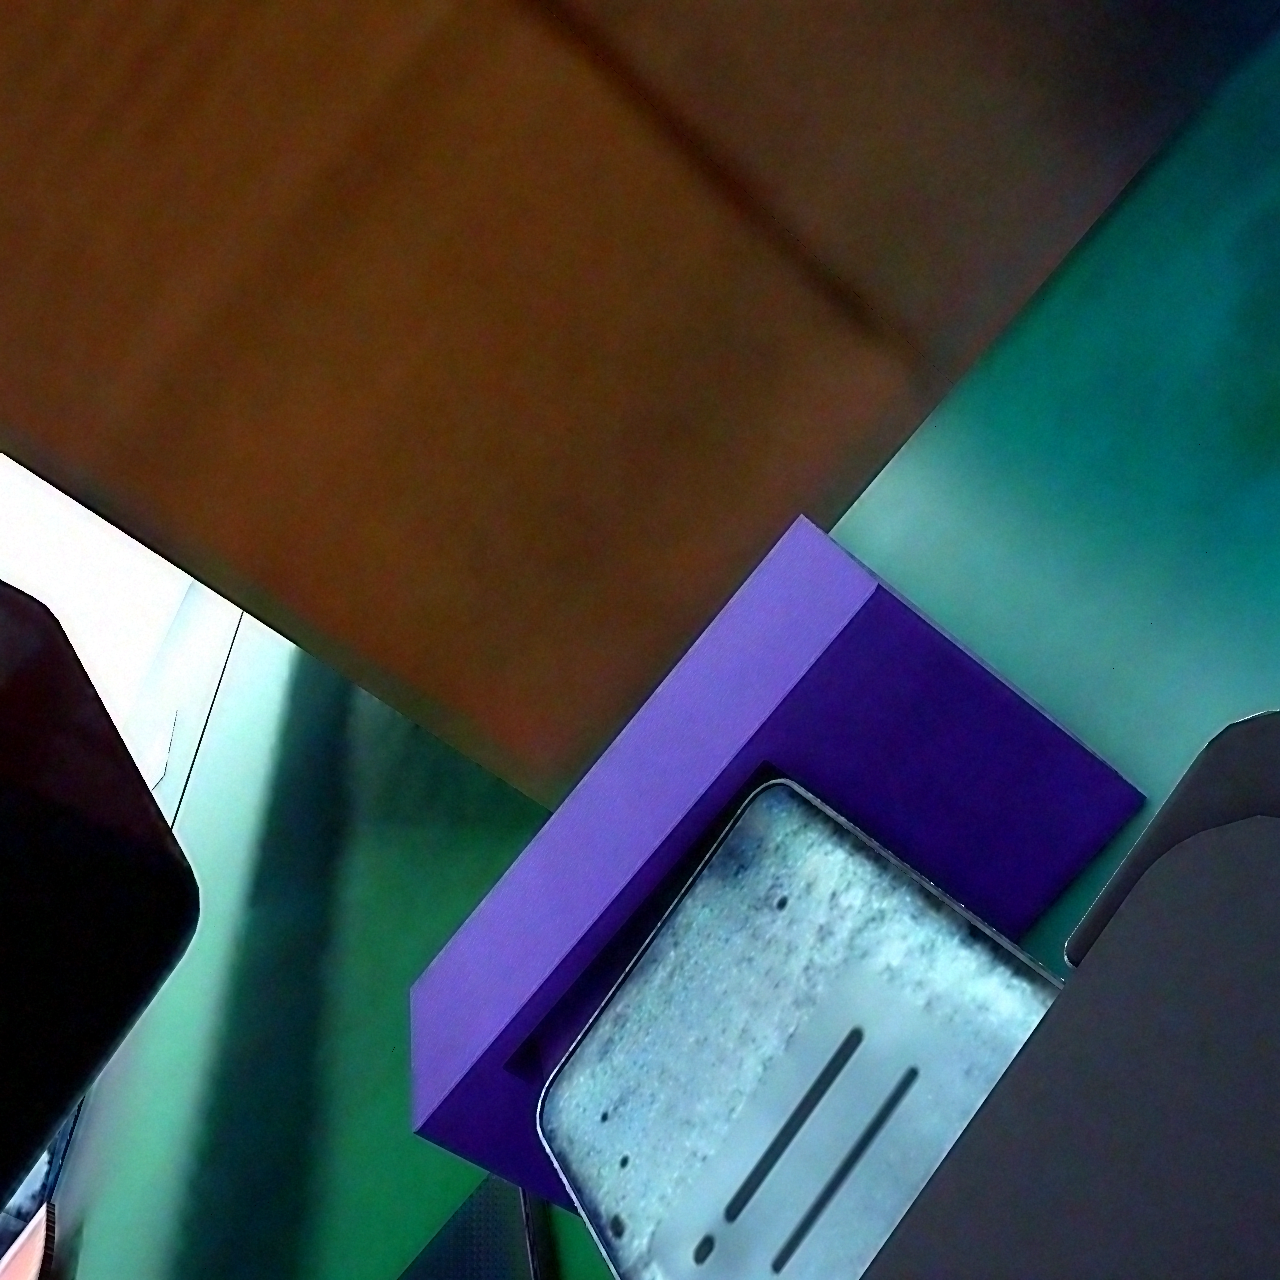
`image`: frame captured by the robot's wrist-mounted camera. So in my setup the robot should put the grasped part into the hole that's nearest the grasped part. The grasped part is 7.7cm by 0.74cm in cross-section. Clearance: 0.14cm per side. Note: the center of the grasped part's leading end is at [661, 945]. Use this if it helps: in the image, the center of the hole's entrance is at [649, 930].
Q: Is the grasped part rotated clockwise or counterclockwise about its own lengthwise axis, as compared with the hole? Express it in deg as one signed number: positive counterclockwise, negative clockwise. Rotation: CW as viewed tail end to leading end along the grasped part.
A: -1
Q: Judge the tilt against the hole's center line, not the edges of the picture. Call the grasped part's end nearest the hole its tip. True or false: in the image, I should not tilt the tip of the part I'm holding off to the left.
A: True
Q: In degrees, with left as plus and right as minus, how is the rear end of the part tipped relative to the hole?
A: -14°
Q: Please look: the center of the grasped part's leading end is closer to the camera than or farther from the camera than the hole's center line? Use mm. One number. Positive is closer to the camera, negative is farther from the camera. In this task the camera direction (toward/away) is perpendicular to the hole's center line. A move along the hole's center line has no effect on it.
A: 2.3
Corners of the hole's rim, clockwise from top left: [764, 758], [804, 786], [542, 1090], [500, 1068]
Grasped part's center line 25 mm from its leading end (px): [722, 1017]
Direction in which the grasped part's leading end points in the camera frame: [-0.39, -0.27, 0.88]
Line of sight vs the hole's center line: 34 deg
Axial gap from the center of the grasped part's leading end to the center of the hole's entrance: 9.0 mm
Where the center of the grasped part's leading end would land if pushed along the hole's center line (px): [652, 918]
